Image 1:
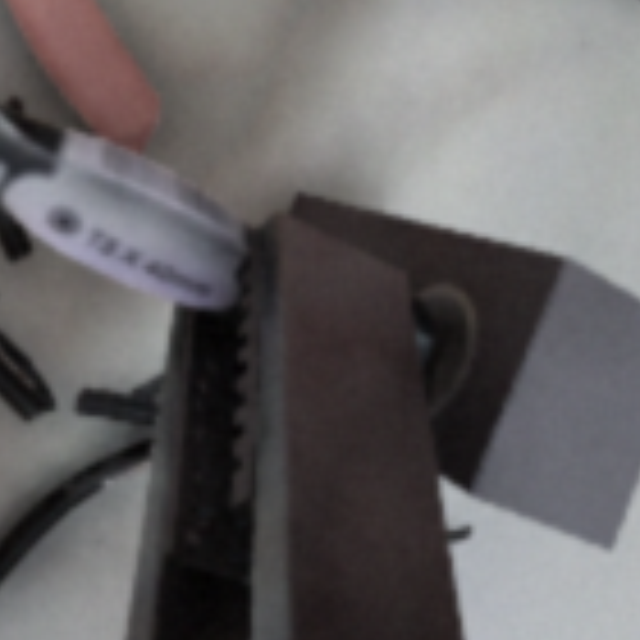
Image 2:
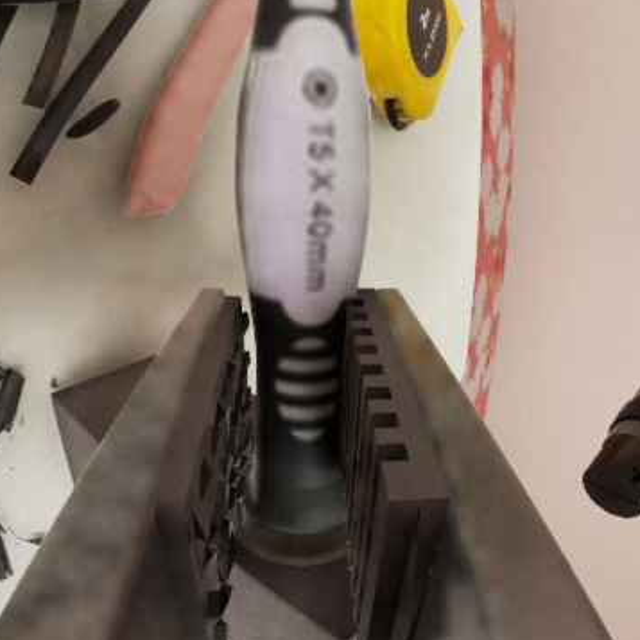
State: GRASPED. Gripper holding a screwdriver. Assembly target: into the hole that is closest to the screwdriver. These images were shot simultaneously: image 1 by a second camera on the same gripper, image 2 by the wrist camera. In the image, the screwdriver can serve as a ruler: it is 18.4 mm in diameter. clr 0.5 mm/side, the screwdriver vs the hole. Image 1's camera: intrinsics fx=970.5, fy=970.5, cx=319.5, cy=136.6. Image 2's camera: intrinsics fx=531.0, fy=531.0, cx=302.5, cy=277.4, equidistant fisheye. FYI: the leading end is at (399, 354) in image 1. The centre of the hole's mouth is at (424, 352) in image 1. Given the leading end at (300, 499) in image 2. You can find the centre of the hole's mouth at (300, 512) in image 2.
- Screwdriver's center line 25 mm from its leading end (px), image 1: (268, 289)
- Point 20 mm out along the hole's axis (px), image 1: (325, 305)
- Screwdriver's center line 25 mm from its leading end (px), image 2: (302, 350)
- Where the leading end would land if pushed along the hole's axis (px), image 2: (300, 523)
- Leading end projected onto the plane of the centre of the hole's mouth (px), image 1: (425, 365)
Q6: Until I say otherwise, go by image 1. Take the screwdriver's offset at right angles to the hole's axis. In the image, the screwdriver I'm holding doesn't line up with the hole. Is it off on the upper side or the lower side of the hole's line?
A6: lower
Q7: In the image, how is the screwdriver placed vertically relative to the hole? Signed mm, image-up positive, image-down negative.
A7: -1.9 mm
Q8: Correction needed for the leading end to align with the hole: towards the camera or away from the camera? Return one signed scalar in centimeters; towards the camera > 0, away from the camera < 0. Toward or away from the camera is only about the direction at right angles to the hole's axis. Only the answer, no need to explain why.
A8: -0.16
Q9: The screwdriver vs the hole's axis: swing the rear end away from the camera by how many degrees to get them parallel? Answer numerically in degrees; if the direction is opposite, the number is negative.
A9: -1
